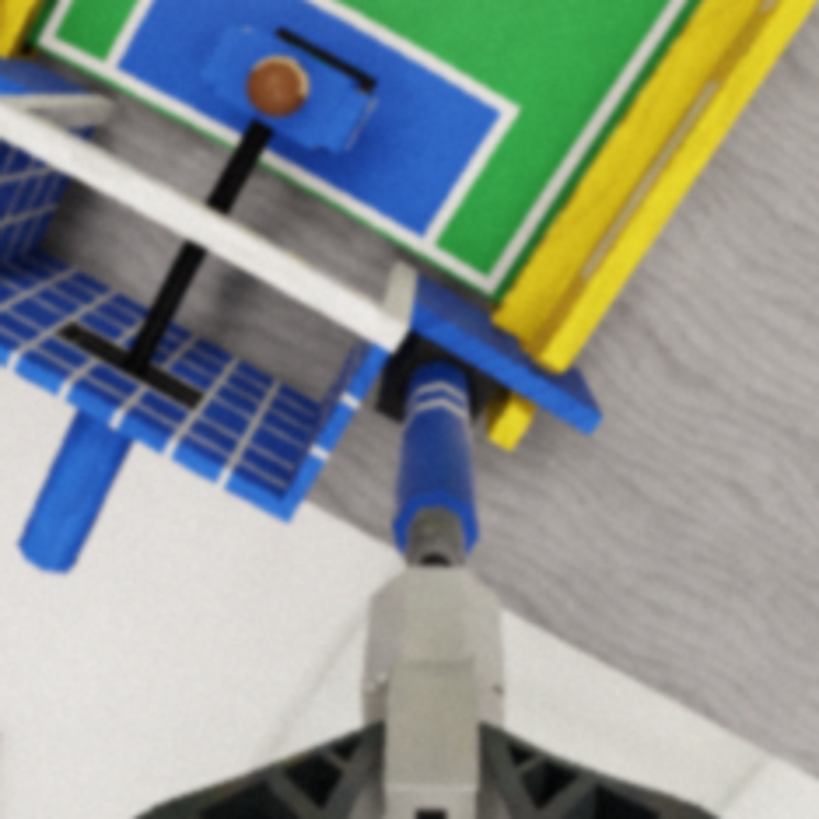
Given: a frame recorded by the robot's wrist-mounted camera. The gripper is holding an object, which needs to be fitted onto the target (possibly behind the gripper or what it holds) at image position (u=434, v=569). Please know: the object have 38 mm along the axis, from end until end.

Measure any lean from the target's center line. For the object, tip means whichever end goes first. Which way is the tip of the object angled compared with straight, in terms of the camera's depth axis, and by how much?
Toward the camera, 10.8°
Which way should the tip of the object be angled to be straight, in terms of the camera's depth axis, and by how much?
Away from the camera, 10.8°
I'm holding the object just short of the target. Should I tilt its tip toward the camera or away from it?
Away from the camera.
